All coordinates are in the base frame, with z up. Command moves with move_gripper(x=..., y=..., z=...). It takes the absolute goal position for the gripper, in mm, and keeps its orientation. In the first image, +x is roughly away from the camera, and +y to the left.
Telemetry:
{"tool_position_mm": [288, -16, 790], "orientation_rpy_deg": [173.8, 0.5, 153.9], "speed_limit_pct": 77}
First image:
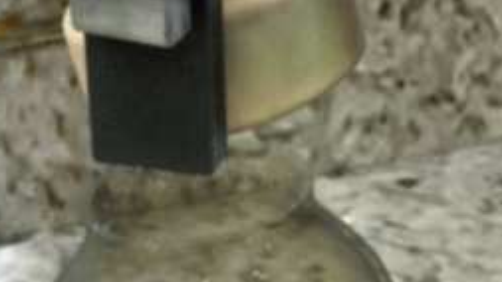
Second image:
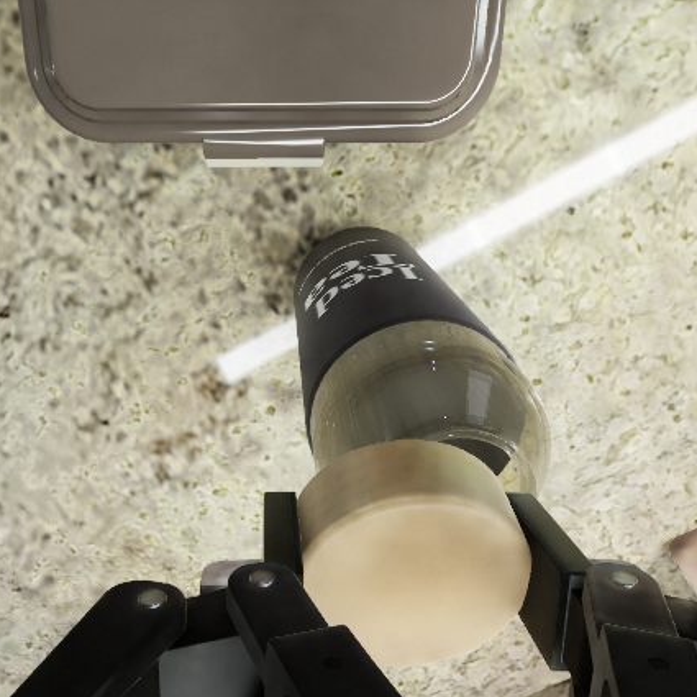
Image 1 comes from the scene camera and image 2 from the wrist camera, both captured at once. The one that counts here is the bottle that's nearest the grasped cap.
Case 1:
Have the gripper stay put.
move_gripper(x=288, y=-16, z=790)
